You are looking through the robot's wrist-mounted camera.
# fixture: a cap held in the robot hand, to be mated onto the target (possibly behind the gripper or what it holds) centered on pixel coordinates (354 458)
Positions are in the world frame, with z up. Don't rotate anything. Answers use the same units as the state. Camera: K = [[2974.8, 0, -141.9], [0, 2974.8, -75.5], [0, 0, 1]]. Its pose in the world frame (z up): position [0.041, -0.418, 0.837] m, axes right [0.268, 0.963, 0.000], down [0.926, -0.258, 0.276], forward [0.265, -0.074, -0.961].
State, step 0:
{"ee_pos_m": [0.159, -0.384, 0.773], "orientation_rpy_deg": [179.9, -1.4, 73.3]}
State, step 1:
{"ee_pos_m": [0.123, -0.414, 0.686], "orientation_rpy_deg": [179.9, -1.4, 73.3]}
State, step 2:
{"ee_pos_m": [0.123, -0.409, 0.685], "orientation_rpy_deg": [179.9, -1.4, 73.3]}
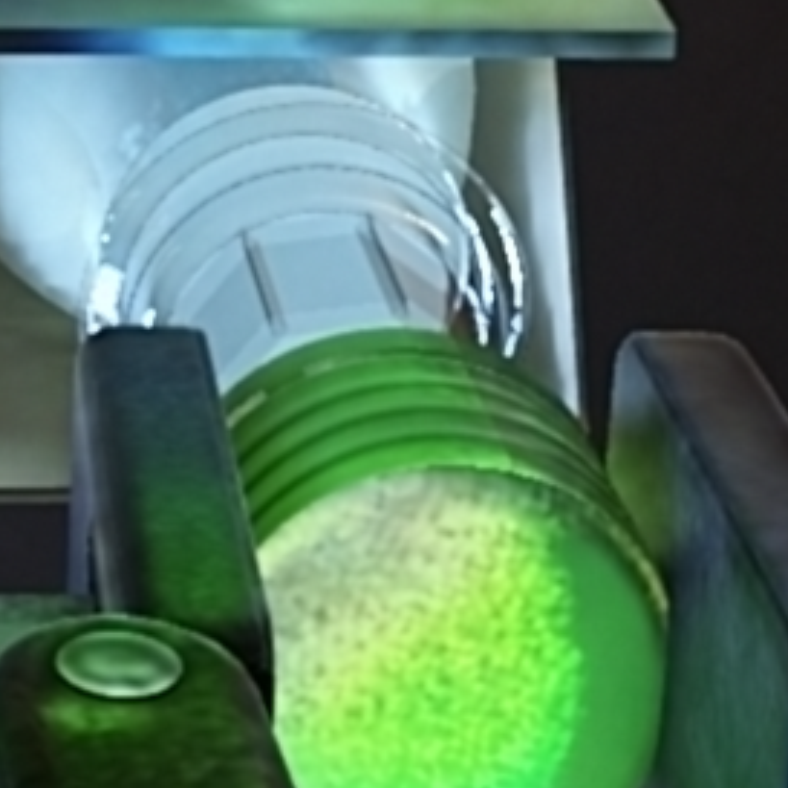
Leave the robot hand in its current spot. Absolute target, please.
[0.123, -0.409, 0.685]
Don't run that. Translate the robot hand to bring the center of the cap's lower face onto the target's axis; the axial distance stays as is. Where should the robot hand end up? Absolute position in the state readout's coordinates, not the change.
[0.121, -0.409, 0.685]
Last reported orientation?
[179.9, -1.4, 73.3]
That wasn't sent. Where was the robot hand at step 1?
[0.123, -0.414, 0.686]
